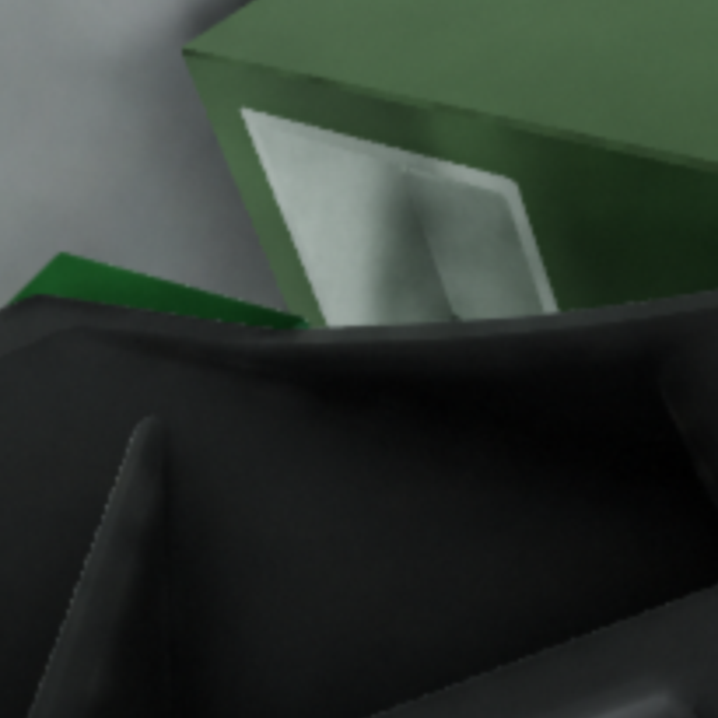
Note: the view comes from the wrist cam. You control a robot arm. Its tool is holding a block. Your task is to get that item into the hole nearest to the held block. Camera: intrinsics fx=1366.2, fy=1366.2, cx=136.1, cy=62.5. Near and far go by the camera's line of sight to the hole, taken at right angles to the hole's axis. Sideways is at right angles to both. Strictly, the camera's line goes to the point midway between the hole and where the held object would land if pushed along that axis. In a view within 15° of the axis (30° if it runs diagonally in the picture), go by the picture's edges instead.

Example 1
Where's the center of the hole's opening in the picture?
(423, 309)
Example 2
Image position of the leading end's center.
(261, 420)
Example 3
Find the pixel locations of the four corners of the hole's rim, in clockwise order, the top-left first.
(254, 124), (505, 193), (612, 518), (363, 393)
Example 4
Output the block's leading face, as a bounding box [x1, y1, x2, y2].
[60, 247, 486, 614]
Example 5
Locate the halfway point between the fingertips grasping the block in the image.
(93, 456)
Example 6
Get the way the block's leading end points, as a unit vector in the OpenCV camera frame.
[0.65, -0.61, 0.45]
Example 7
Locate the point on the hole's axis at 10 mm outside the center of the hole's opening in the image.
(358, 364)
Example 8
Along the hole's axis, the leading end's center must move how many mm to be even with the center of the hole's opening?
23.3 mm
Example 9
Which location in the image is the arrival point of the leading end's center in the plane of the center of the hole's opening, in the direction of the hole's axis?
(421, 287)
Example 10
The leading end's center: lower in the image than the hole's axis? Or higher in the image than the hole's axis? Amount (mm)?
1.8 mm higher
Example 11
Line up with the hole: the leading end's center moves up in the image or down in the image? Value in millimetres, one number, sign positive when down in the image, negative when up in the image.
1.8
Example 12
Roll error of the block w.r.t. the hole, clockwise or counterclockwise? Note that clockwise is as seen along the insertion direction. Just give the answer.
Counterclockwise
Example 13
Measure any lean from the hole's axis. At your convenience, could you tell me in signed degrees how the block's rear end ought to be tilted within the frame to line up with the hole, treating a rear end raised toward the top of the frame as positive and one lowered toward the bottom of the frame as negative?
+10°
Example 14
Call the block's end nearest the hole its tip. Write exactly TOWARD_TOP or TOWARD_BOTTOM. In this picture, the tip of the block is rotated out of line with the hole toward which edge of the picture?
TOWARD_TOP
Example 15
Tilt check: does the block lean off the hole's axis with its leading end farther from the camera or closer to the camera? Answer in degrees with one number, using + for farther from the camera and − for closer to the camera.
1
